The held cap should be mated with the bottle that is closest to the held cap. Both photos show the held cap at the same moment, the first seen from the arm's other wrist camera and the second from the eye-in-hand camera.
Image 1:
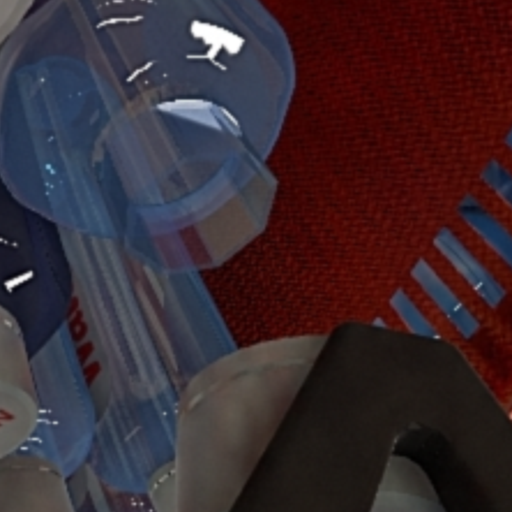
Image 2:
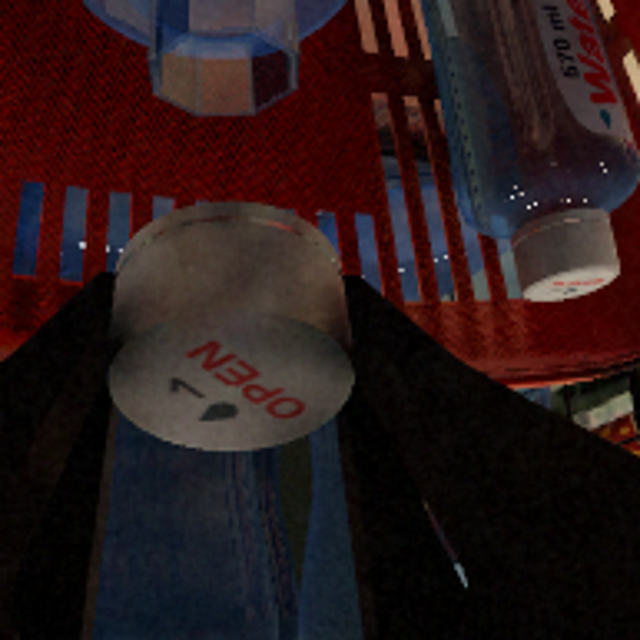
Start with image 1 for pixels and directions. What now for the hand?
Tilt the held cap's rear end 20° right and 11° to the far side, pivoting on its leading end. Move the held cap 0.6 mm right. Then push it straight on.
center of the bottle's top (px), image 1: [201, 216]
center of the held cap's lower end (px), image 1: [305, 412]
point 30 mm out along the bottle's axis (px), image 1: [283, 365]
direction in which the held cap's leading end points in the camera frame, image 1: [-0.07, -0.61, 0.79]
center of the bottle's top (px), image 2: [224, 75]
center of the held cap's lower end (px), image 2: [228, 283]
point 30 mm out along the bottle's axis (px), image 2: [231, 238]
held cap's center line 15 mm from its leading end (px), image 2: [230, 364]
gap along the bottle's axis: 37.4 mm
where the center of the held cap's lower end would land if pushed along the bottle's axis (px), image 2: [220, 74]
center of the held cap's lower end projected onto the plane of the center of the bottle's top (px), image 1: [198, 219]
